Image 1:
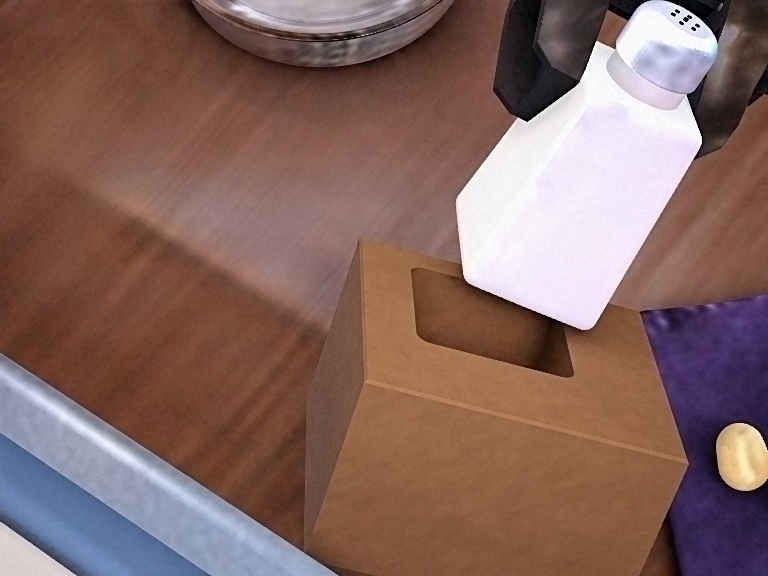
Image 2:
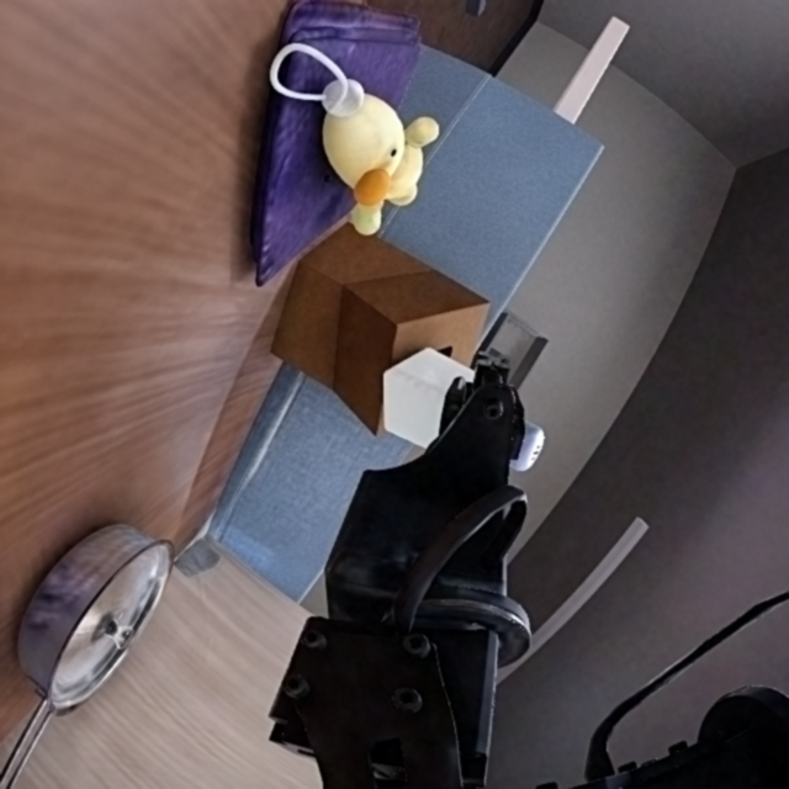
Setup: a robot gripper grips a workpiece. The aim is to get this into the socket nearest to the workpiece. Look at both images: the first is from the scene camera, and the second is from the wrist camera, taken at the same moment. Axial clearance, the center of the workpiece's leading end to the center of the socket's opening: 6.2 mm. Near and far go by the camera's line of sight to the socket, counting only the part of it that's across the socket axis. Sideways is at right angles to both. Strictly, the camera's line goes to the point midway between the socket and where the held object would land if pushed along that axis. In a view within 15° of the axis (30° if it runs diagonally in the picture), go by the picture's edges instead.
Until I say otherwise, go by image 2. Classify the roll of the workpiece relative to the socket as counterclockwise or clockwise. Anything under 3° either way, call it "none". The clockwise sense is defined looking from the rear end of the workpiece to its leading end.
Counterclockwise
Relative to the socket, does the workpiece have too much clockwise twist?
No.
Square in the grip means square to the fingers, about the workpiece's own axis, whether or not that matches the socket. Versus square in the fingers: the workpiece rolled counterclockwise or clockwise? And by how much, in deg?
7° counterclockwise
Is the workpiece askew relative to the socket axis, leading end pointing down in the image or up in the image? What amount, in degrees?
13° down
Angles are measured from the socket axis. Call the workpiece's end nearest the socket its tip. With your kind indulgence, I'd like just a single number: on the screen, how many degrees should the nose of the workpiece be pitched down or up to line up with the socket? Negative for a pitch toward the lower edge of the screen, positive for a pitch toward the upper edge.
+13°
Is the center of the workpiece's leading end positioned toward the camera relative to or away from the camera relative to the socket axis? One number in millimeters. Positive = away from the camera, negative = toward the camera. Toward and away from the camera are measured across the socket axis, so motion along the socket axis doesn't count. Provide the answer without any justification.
-18.9
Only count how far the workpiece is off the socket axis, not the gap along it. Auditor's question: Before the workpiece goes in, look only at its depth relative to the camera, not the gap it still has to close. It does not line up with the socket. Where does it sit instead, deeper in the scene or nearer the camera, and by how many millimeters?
Nearer the camera, 18.9 mm
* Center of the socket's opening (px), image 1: (490, 320)
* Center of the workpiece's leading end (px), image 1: (519, 268)
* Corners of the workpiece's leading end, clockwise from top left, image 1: (452, 202), (572, 252), (589, 336), (460, 285)
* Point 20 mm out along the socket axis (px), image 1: (518, 247)
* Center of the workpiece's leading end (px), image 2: (405, 387)
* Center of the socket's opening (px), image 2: (422, 380)
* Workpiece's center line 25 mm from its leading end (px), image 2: (444, 406)
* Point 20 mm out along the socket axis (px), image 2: (446, 401)
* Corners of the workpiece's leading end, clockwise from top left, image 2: (381, 370), (427, 345), (425, 400), (382, 429)
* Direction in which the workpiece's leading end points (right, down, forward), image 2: [-0.74, -0.38, 0.56]
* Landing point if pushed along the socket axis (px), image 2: (397, 380)
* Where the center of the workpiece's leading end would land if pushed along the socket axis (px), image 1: (511, 290)
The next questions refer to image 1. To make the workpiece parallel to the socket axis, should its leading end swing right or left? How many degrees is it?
12° right
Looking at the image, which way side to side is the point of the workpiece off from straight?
Left
